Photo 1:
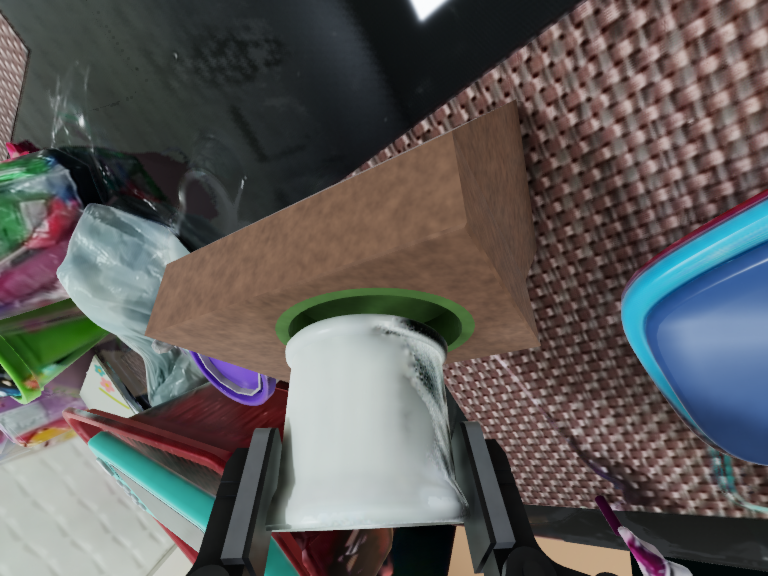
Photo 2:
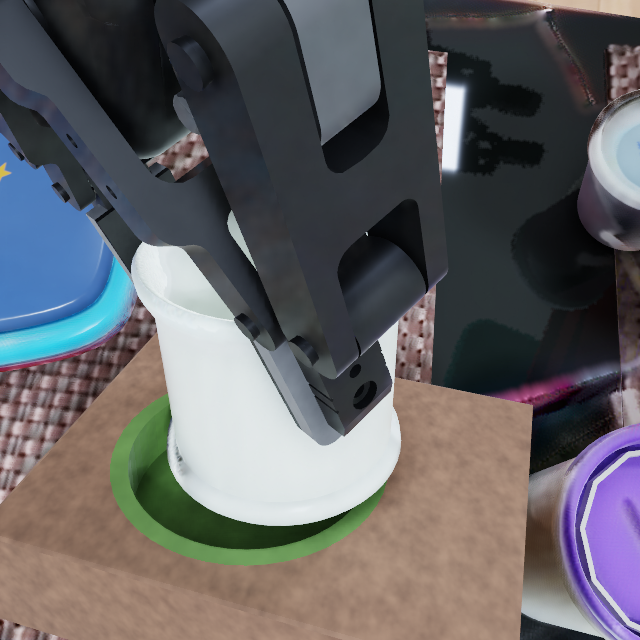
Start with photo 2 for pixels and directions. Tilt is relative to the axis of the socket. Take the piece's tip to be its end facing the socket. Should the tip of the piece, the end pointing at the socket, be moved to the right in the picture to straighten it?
No
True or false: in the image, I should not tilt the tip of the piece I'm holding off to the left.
False
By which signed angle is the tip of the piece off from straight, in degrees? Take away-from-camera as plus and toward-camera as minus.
+2°
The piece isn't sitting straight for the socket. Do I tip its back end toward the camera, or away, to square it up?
Away
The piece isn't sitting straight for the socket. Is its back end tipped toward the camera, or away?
Toward
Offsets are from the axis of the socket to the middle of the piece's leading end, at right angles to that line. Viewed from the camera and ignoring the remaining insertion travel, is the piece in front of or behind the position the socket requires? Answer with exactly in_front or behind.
behind
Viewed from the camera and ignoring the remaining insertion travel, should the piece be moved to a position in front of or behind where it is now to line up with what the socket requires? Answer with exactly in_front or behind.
in_front
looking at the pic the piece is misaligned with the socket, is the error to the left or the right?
to the right
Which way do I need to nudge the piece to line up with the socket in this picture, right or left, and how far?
Left, 9.2 mm
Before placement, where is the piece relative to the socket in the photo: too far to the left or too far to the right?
It's too far to the right.
